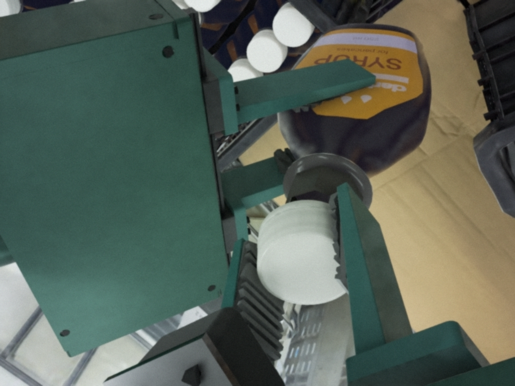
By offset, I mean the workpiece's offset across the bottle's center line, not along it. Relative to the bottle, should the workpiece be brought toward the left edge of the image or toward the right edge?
It should be brought toward the right edge.

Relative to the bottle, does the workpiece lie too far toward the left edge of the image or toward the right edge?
It lies too far toward the left edge.

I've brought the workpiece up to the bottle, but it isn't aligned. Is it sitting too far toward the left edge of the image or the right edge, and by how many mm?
The left edge, 2.3 mm

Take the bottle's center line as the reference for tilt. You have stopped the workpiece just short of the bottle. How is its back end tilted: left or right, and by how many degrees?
Right, 14°

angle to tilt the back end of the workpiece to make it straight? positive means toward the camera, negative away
-7°
